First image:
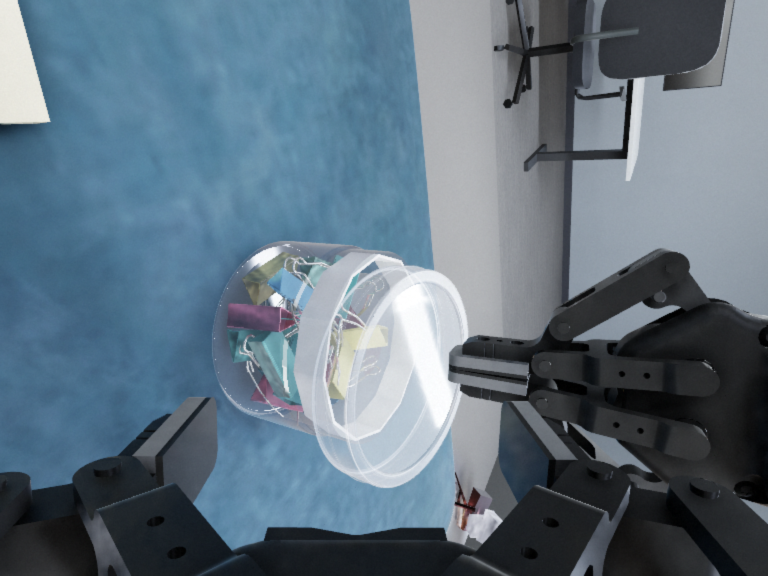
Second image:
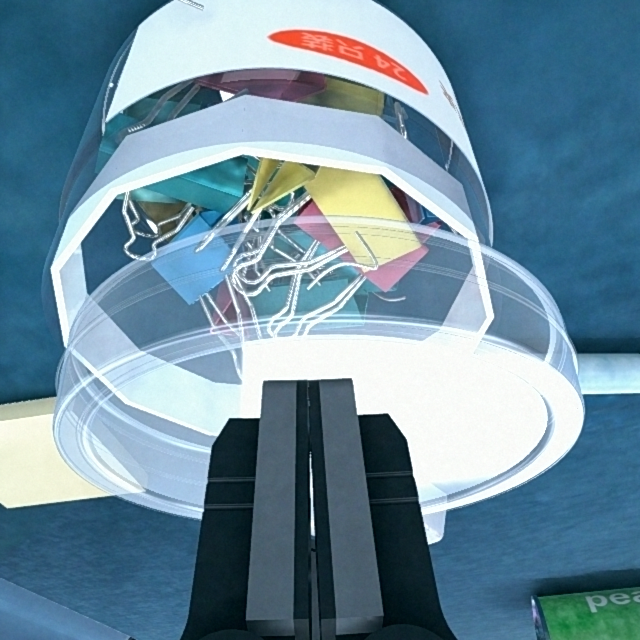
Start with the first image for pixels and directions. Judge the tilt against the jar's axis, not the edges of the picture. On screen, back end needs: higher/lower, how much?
Higher, 3°
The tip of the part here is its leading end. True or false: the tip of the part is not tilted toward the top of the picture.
False
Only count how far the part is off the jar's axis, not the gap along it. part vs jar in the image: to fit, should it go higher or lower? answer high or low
high
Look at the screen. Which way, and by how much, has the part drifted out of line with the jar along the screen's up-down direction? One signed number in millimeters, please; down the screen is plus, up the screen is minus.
+10 mm
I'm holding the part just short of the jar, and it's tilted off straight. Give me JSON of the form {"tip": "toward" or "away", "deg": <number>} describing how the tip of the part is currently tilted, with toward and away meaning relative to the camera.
{"tip": "away", "deg": 7}
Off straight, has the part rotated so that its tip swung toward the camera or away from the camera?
Away from the camera
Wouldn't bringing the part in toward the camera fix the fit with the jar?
No
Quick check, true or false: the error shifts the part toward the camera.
True
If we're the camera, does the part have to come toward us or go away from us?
away from us
